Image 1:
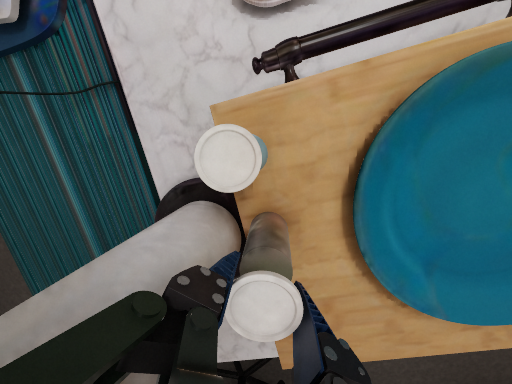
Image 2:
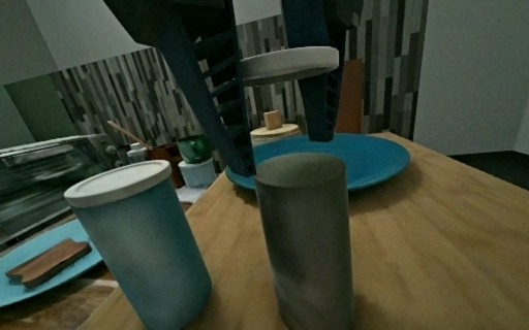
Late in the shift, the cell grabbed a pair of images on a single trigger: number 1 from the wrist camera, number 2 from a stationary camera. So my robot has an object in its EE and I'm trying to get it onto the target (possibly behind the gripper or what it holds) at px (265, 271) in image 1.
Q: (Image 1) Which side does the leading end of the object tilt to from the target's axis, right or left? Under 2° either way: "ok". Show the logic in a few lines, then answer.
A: Leading end at (263, 303)
10 mm back along its center line: (262, 318)
If it were straight, that would be at (261, 318)
The difference has a component of 0.2 px right
At about 1.99 px/mm, that's 0.2 / 1.99 = 0.1 mm
Its back end leans asin(0.1 / 10) = 1° that way, so its leading end points left
So: ok

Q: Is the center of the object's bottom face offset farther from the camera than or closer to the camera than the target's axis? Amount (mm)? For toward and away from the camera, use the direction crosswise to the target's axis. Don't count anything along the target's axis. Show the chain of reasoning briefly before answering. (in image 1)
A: Image 1: leading end at (263, 303), target at (265, 271)
Image 2: leading end at (279, 79), target at (297, 165)
Let g be the gap along the axis, d the offset away from image 1's camera, and s the offset to the right in image 1
s ≈ 0.2 mm
In image 1 it looks 16.4 mm out along the axis: 0.55 g + 0.83 d = 16.4
In image 2 it looks 33.2 mm out along the axis: 0.93 g - 0.12 d + 0.34 s = 33.2
Solving: g = 35.2 mm, d = -3.5 mm
So: Closer, 3.5 mm
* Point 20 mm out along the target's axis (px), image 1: (264, 290)
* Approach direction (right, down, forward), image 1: [0.10, -0.23, 0.97]
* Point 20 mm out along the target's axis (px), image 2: (292, 118)
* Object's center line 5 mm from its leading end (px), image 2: (277, 64)
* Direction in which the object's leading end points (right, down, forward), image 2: [0.15, 0.94, 0.32]
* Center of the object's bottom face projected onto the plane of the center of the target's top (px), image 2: (289, 165)
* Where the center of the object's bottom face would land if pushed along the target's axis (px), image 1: (266, 267)
